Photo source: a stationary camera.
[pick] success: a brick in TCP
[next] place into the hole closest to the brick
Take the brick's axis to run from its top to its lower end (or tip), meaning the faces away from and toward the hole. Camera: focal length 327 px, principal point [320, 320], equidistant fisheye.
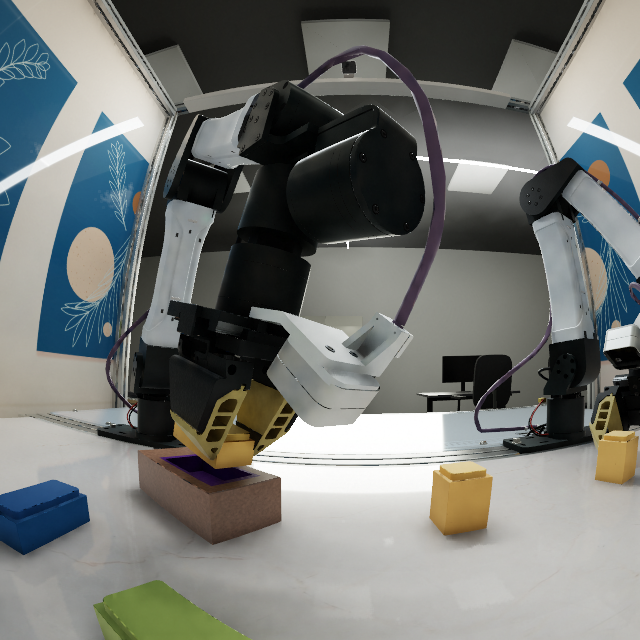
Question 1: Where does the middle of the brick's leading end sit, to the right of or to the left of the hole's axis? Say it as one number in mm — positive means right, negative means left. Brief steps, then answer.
Lower end at [209, 450], hole at [205, 467]
Gap along the axis ≈ 12.2 mm
Pushed straight in, it lands at [209, 465]
Its miss has a component of 4.3 px right
Scale that way ≈ 1.32 px/mm
Offset = 4.3 / 1.32 = 3.3 mm
So: 3.3
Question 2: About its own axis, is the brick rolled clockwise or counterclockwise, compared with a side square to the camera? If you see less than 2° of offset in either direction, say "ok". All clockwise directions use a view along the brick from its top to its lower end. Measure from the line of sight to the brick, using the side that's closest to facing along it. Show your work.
Across its lower end, its midline runs from [191, 450] to [226, 449]
Square to the camera, that would run from [189, 446] to [230, 453]
So it's rolled about 35° counterclockwise
So: counterclockwise
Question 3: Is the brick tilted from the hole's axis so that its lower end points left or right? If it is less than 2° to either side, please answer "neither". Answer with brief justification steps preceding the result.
Lower end at [209, 450]
10 mm back along its center line: [211, 438]
If it were straight, that would be at [209, 437]
The difference has a component of 1.9 px right
At about 1.32 px/mm, that's 1.9 / 1.32 = 1.4 mm
Its top leans asin(1.4 / 10) = 8° that way, so its lower end points left
So: left
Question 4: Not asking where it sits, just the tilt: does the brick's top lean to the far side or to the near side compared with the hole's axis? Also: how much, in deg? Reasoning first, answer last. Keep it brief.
If it were straight, the brick would be seen about 77° from end-on
It's seen about 70° from end-on
Its top leans 77 - 70 = 7° to the near side, so its lower end points to the far side
So: near side, 7°
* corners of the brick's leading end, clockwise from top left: [172, 435], [205, 435], [251, 465], [215, 469]
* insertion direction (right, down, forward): [-0.02, 0.98, -0.18]
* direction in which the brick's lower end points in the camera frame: [-0.19, 0.98, -0.11]
